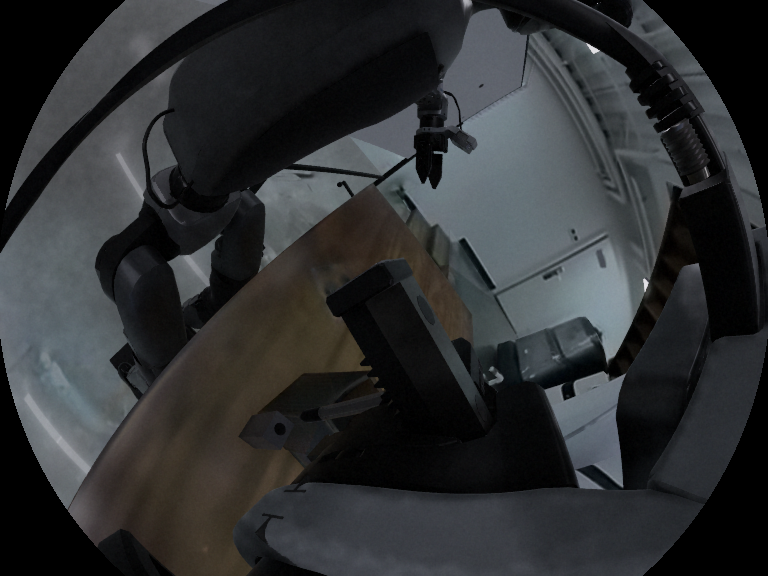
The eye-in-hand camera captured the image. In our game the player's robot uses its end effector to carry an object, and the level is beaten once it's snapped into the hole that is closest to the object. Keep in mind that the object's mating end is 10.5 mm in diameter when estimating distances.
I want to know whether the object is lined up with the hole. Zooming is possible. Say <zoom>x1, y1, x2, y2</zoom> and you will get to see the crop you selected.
<zoom>240, 350, 340, 450</zoom>
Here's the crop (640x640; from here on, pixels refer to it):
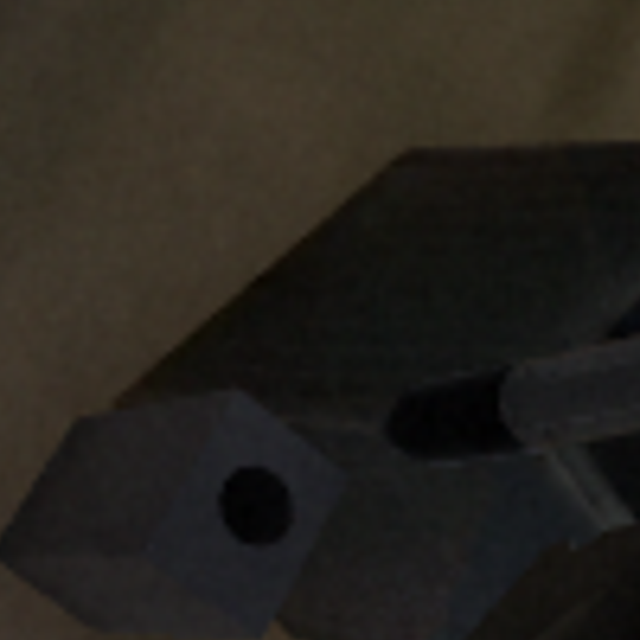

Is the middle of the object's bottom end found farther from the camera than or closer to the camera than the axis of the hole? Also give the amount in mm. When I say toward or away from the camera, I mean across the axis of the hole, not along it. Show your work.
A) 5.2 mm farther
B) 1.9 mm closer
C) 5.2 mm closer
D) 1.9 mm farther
Leading end at [388, 432], hole at [256, 506]
Gap along the axis ≈ 33.9 mm
Pushed straight in, it lands at [258, 451]
Its miss has a component of 12.0 px farther from the camera
Scale that way ≈ 6.28 px/mm
Offset = 12.0 / 6.28 = 1.9 mm
So: D

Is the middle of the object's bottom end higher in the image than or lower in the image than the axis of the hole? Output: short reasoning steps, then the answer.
Leading end at [388, 432], hole at [256, 506]
Gap along the axis ≈ 33.9 mm
Pushed straight in, it lands at [258, 451]
Its miss has a component of 54.8 px up in the image
Scale that way ≈ 7.15 px/mm
Offset = 54.8 / 7.15 = 7.7 mm
So: Higher

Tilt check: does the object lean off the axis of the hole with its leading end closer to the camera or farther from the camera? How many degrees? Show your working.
Leading end at [388, 432]
30 mm back along its center line: [530, 405]
If it were straight, that would be at [534, 407]
The difference has a component of 3.1 px closer to the camera
At about 7.16 px/mm, that's 3.1 / 7.16 = 0.4 mm
Its back end leans asin(0.4 / 30) = 1° that way, so its leading end points farther from the camera
So: 1 deg farther

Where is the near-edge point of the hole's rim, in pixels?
[220, 510]

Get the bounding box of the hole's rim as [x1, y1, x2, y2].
[219, 465, 292, 547]

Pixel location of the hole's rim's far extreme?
[292, 502]

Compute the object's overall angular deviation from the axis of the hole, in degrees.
1

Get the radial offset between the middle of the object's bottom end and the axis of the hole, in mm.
7.9
